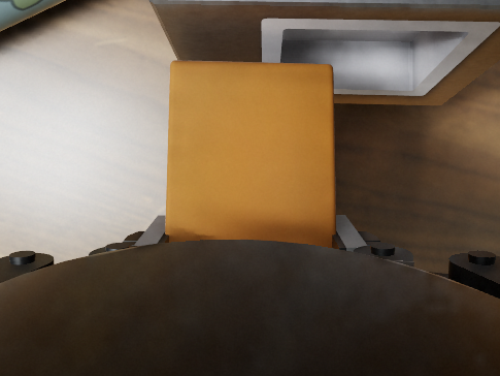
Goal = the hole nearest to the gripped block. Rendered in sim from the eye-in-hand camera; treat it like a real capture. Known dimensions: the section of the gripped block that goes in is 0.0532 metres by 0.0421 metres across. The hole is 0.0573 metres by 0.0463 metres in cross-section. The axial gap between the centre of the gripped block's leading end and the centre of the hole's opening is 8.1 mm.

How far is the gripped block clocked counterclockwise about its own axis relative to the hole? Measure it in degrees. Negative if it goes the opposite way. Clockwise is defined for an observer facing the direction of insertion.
-0.5
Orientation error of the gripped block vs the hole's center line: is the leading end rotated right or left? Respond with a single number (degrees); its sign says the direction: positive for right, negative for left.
0.1
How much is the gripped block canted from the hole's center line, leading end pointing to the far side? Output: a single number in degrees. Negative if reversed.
0.6
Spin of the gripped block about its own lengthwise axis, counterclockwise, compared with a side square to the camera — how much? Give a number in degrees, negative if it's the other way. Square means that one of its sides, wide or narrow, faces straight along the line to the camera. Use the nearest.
1.2
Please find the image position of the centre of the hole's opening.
(357, 64)
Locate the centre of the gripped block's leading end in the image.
(252, 87)
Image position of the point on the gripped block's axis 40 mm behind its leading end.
(247, 223)
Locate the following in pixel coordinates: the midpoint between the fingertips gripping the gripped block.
(251, 255)
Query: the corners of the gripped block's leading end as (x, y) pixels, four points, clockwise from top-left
(169, 57), (334, 61), (314, 110), (192, 107)
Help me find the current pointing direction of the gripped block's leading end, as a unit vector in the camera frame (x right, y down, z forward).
[0.04, -0.99, 0.16]
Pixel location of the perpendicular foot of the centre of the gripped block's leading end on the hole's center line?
(357, 91)
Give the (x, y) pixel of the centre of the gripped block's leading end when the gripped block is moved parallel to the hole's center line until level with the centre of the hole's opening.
(253, 61)
